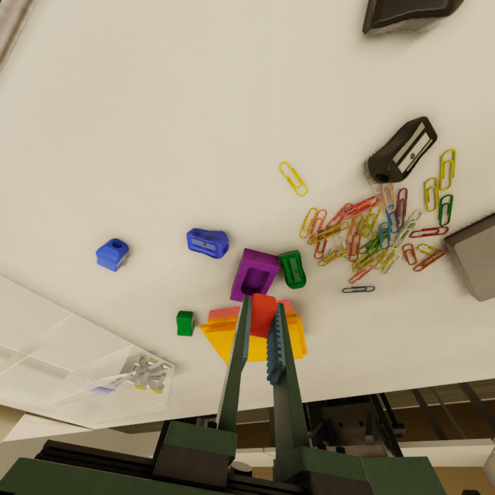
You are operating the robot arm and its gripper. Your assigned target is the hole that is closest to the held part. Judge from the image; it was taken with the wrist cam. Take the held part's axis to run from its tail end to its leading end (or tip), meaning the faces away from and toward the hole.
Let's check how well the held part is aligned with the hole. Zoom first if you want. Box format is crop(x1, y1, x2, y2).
crop(190, 240, 310, 360)
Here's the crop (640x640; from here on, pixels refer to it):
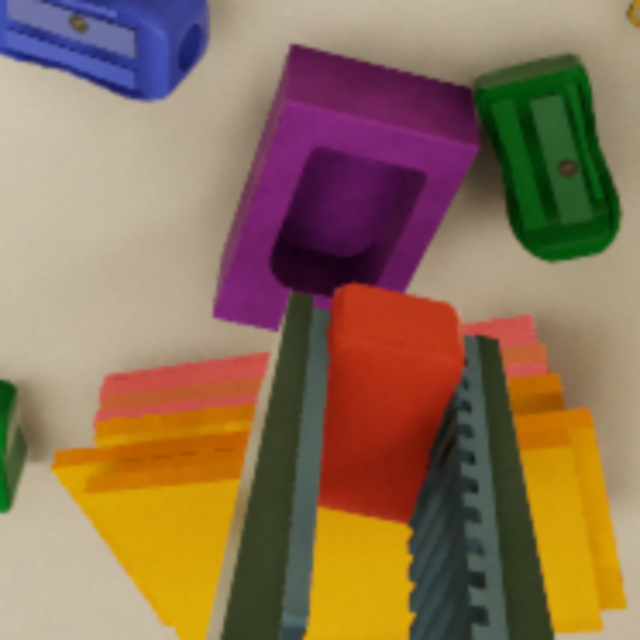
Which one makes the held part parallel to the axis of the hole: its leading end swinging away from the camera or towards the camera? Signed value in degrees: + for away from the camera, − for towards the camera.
-3
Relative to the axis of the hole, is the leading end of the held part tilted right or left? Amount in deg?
Right, 1°
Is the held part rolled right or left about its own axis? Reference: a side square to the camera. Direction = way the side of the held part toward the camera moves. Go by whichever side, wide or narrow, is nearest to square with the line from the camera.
Right
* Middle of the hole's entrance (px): (341, 230)
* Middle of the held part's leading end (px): (370, 368)
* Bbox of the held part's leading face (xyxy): [295, 280, 456, 440]
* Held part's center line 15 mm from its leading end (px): (369, 453)
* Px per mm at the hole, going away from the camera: 3.9
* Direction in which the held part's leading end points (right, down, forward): [0.07, -0.52, 0.85]
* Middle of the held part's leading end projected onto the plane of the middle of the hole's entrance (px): (368, 231)
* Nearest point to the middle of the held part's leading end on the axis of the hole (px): (338, 367)
